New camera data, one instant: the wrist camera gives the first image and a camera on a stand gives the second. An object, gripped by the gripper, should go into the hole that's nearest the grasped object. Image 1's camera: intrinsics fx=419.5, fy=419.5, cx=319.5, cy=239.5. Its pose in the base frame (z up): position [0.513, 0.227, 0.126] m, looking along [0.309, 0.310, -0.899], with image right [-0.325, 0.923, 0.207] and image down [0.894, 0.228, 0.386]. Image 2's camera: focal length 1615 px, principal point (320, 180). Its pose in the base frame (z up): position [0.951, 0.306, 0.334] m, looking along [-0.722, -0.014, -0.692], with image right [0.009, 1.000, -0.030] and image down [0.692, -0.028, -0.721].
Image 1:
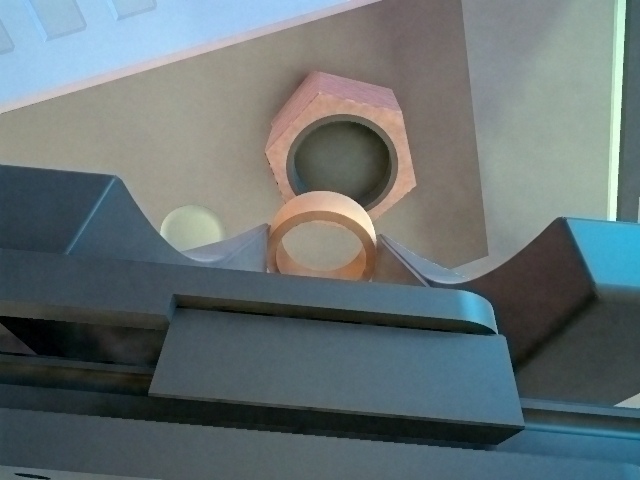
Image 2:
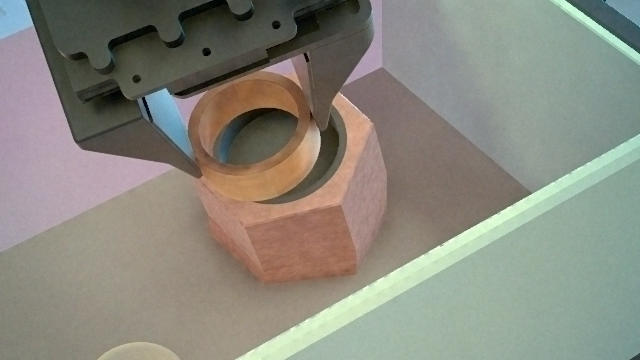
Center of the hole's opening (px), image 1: (341, 169)
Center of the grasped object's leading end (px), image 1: (322, 237)
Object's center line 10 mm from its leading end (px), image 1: (321, 251)
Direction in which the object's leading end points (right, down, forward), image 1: [0.04, -0.53, 0.85]
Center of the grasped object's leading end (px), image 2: (260, 148)
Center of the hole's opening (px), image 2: (279, 144)
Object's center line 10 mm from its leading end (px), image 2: (252, 131)
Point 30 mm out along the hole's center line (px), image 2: (261, 97)
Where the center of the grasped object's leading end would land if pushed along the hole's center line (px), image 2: (276, 190)
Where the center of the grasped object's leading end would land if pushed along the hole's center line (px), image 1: (323, 203)
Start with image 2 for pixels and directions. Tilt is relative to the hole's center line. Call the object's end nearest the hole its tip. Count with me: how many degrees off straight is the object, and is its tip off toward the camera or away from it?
2 degrees, toward the camera.
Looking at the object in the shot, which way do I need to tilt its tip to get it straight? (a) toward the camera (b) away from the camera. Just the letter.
b
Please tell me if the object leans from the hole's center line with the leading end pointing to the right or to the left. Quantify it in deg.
1° right
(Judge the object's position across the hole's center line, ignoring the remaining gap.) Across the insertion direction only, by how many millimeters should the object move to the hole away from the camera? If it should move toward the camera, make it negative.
+17 mm
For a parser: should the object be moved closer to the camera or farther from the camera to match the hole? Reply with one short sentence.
It should be moved farther from the camera.
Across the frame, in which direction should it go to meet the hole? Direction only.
right
